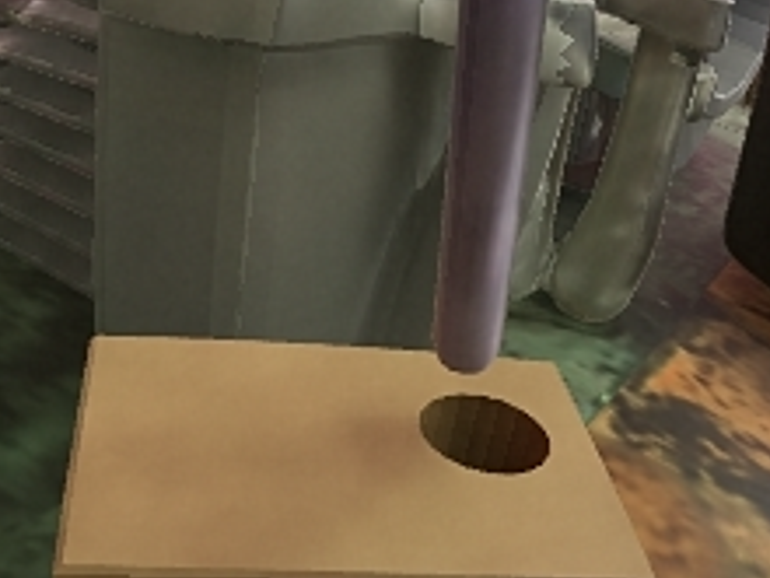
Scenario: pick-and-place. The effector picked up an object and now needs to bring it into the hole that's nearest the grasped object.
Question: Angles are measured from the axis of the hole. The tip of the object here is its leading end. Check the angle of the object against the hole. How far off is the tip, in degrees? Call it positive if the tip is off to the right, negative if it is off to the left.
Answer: +4°
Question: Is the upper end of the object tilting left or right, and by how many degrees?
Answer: Left, 4 degrees
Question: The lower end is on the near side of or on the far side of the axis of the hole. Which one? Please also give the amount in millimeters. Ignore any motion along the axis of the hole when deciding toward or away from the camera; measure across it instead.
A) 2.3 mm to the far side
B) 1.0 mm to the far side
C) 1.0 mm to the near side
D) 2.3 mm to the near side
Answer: D
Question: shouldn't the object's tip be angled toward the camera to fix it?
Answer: yes
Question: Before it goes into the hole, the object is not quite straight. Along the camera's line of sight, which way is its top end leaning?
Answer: Toward the camera
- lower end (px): (465, 354)
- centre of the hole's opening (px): (485, 432)
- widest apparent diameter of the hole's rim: 135 px
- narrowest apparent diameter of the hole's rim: 74 px
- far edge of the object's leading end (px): (470, 332)
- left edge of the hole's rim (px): (419, 414)
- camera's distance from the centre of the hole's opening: 8.3 cm
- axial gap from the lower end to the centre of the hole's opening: 7.9 mm
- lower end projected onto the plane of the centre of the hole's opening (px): (445, 438)
